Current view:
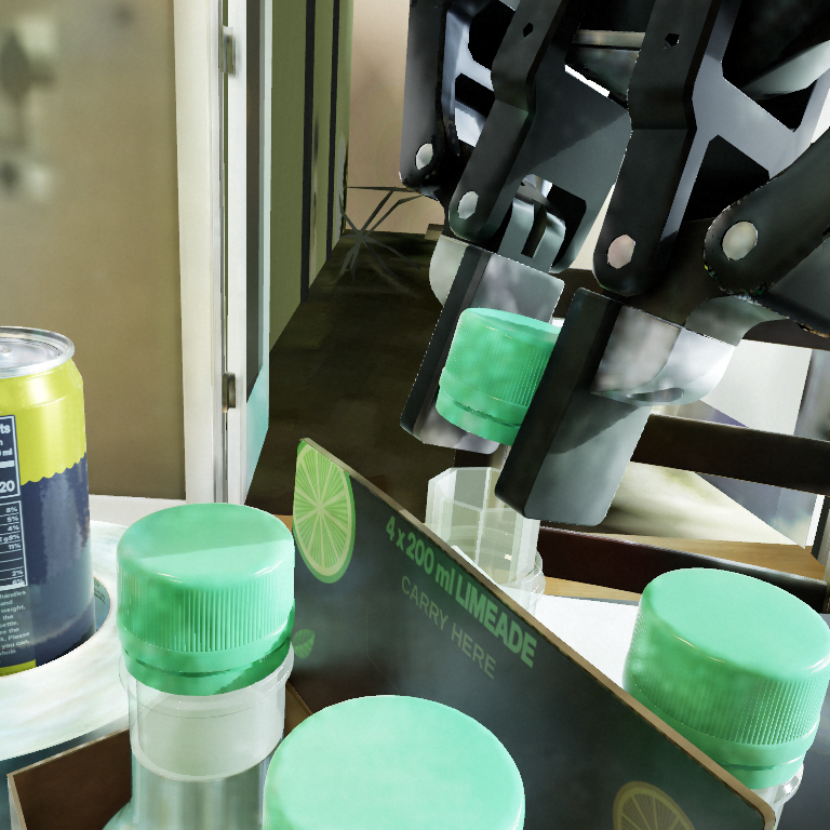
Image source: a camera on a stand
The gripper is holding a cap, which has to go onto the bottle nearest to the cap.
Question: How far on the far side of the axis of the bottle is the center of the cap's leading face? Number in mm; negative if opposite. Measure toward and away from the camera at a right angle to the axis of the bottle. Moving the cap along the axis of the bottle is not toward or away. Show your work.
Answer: Bottom at [501, 424], bottle at [485, 488]
Gap along the axis ≈ 11.3 mm
Pushed straight on, it lands at [495, 481]
Its miss has a component of 8.1 px away from the camera
Scale that way ≈ 2.16 px/mm
Offset = 8.1 / 2.16 = 3.7 mm
So: +3.7
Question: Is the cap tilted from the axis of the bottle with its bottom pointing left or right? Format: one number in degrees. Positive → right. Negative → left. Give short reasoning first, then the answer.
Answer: Bottom at [501, 424]
10 mm back along its center line: [517, 372]
If it were straight, that would be at [507, 371]
The difference has a component of 9.9 px right
At about 5.66 px/mm, that's 9.9 / 5.66 = 1.7 mm
Its upper end leans asin(1.7 / 10) = 10° that way, so its bottom points left
So: -10
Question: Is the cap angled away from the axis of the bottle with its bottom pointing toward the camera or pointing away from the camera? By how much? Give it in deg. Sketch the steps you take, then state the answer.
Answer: Bottom at [501, 424]
10 mm back along its center line: [517, 372]
If it were straight, that would be at [507, 371]
The difference has a component of 1.1 px away from the camera
At about 1.53 px/mm, that's 1.1 / 1.53 = 0.7 mm
Its upper end leans asin(0.7 / 10) = 4° that way, so its bottom points toward the camera
So: Toward, 4°
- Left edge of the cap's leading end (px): [435, 404]
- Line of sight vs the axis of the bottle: 66°
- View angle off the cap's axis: 75°
